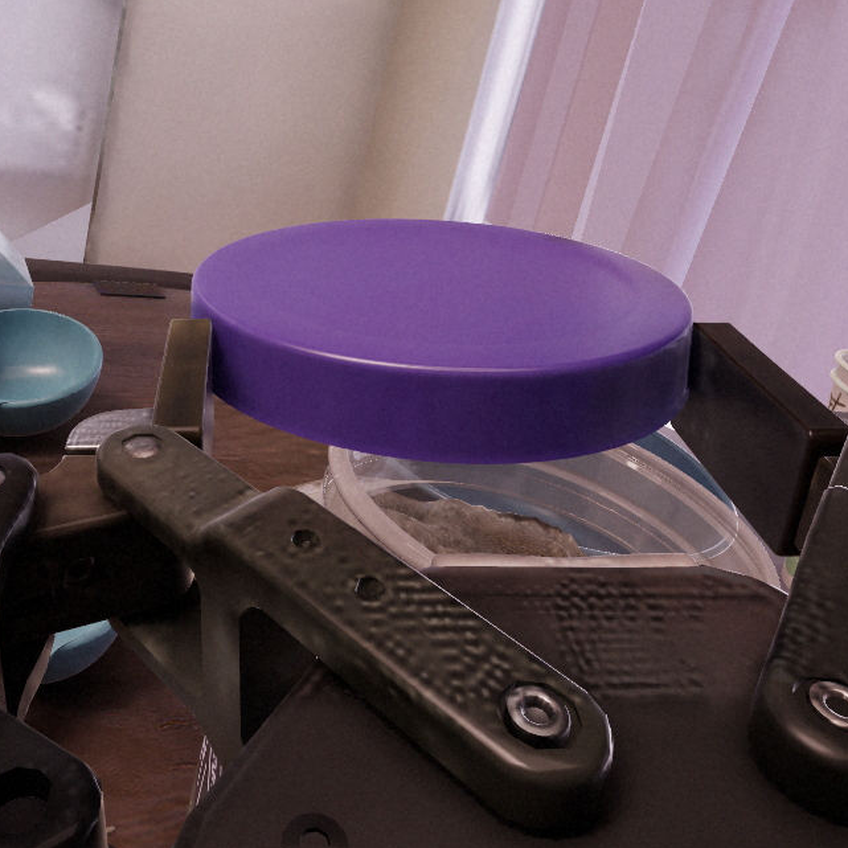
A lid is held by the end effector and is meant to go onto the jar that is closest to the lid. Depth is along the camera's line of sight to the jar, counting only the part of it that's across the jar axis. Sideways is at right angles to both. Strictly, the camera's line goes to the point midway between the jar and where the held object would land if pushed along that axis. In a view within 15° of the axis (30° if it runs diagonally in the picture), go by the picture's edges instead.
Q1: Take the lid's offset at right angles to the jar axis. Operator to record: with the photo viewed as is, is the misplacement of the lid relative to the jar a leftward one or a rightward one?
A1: Leftward

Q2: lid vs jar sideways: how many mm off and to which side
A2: 30 mm, left

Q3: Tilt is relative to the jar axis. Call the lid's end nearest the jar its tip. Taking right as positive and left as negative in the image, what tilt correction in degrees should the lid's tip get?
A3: -11°

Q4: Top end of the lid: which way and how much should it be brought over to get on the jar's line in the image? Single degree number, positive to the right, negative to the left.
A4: 11°

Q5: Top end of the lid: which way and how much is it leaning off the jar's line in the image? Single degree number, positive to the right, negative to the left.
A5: -11°
